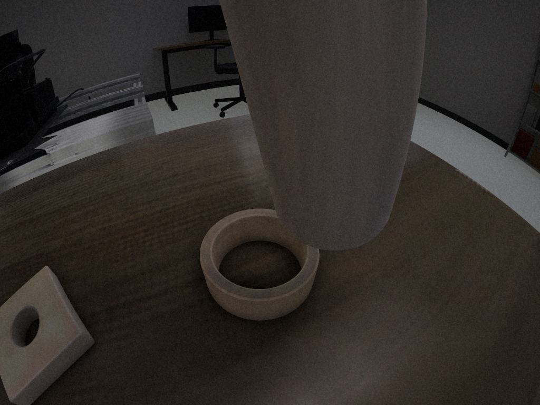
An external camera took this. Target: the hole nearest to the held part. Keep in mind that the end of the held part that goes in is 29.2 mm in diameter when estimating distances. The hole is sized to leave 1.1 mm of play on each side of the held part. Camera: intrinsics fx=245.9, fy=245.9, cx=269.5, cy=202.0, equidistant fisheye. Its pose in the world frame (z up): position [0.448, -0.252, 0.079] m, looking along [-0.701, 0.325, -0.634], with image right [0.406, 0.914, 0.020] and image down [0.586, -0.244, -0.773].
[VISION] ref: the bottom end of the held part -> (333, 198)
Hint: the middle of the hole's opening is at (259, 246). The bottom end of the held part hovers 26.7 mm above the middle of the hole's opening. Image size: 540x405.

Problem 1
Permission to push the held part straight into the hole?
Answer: Not yet. Tilt the held part's tail end 10° right and 12° farther from the camera, pivoting on its bottom. Shift the held part 19.5 mm left and 4.6 mm farther from the camera. Then push it straight in.
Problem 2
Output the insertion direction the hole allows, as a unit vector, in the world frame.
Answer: [0.00, 0.00, -1.00]
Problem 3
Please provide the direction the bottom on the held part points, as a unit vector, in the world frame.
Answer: [-0.08, 0.25, -0.96]
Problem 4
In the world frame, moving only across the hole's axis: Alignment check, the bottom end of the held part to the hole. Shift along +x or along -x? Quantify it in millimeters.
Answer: 14.3 mm -x
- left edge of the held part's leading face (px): (275, 199)
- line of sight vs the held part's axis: 40°
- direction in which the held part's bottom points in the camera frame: [0.18, 0.64, 0.75]
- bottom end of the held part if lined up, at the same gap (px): (258, 180)
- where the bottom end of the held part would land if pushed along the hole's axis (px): (317, 263)
